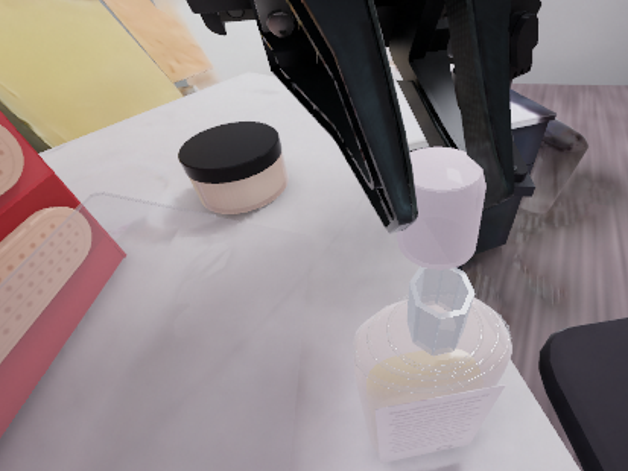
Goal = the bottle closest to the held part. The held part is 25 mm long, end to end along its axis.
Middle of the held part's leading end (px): (436, 238)
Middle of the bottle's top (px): (441, 287)
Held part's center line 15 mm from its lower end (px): (438, 194)
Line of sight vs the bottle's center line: 33°
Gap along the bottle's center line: 7.1 mm
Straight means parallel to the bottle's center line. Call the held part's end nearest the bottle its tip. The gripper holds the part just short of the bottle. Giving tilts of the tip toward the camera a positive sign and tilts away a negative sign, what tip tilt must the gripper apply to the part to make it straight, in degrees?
-4°
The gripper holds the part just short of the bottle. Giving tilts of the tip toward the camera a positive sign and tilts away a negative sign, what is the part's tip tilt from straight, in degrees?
+4°
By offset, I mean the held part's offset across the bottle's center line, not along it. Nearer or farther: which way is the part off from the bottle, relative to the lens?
Farther
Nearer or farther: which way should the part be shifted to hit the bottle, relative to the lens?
Nearer
